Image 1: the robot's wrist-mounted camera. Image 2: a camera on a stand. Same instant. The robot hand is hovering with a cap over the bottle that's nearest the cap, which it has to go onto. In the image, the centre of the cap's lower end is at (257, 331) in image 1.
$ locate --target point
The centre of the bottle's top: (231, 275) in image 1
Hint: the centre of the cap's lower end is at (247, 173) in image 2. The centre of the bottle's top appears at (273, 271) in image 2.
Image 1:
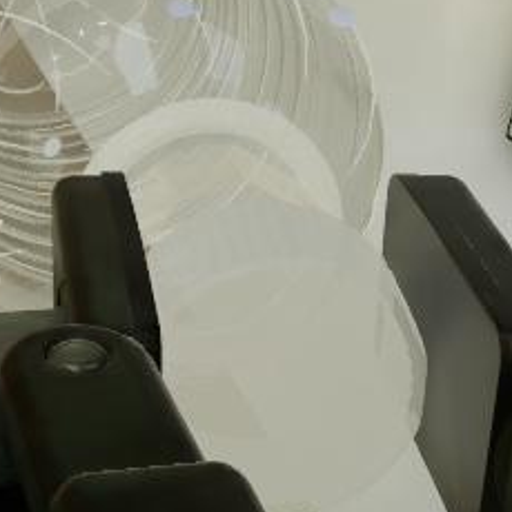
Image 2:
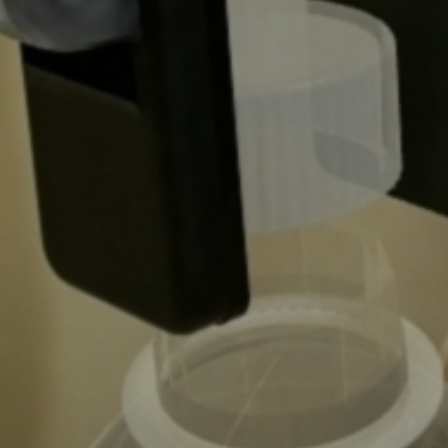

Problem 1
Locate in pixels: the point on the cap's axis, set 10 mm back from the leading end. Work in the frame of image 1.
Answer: (272, 379)
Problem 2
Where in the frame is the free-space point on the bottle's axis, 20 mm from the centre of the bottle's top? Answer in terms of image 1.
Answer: (280, 351)
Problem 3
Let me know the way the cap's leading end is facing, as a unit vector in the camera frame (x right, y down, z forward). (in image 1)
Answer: [0.00, -0.39, 0.92]
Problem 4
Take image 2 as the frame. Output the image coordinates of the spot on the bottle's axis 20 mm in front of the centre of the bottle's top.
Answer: (257, 84)
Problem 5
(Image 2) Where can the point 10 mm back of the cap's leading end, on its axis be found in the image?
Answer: (241, 73)
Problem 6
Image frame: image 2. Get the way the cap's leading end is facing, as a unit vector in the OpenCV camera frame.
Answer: [0.04, 0.93, 0.36]
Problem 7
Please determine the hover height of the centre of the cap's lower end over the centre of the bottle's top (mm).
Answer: 10.1 mm
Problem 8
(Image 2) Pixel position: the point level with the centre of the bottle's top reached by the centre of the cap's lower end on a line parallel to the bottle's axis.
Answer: (255, 265)
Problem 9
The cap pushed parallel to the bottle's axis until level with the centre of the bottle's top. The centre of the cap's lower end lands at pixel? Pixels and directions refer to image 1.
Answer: (233, 294)
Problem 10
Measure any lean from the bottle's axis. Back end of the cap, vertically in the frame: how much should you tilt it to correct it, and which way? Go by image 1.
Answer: 4°, up
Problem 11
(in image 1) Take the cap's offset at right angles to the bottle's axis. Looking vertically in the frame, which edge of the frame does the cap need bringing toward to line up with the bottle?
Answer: The top edge
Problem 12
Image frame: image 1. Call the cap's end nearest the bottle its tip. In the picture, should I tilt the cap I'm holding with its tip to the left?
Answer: Yes
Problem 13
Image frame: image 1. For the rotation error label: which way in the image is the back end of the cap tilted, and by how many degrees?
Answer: Left, 6°
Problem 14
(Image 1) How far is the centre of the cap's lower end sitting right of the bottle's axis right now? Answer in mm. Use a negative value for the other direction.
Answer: 0.4
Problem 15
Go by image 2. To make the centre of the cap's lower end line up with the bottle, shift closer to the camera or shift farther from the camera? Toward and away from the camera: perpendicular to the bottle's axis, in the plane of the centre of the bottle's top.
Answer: closer
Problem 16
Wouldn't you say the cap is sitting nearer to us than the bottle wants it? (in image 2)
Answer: No
